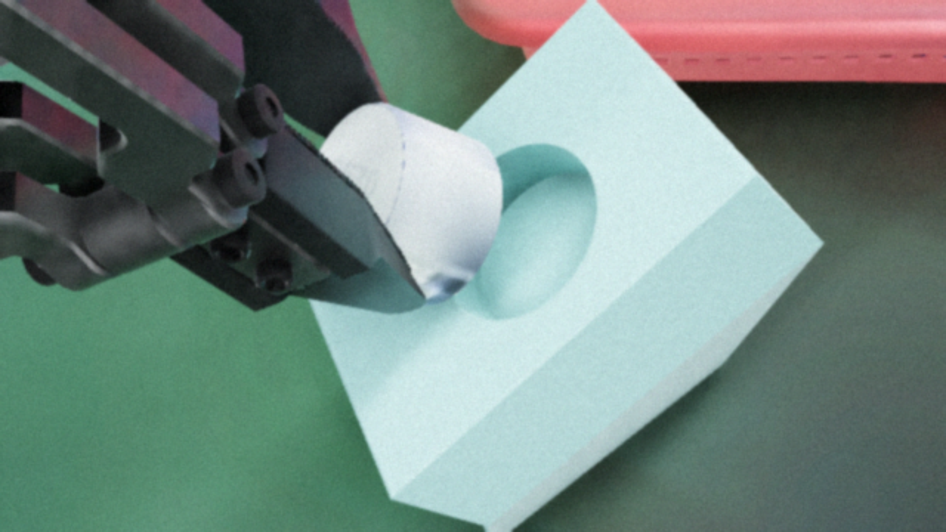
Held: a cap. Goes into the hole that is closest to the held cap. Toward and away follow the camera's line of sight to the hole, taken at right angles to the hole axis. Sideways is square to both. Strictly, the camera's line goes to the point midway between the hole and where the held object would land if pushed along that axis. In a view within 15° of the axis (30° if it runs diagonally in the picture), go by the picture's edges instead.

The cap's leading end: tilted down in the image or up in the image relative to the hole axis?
up
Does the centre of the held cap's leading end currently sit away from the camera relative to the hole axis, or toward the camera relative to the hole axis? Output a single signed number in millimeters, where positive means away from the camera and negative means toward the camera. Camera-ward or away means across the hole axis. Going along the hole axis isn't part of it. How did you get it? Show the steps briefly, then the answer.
Leading end at (444, 221), hole at (514, 229)
Gap along the axis ≈ 6.9 mm
Pushed straight in, it lands at (466, 235)
Its miss has a component of 37.2 px away from the camera
Scale that way ≈ 3.86 px/mm
Offset = 37.2 / 3.86 = 9.6 mm
Final answer: +9.6
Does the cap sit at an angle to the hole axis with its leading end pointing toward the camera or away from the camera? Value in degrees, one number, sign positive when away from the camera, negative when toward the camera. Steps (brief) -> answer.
If it were straight, the cap would be seen about 47° from end-on
It's seen about 55° from end-on
Its tail end leans 55 - 47 = 8° away from the camera, so its leading end points toward the camera
Final answer: -8
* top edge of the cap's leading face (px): (480, 141)
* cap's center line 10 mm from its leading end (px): (401, 206)
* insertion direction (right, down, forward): [0.60, 0.35, 0.72]
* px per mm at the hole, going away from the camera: 4.0
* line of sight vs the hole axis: 43 degrees
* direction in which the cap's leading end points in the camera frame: [0.75, 0.26, 0.61]
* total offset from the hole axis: 11.2 mm
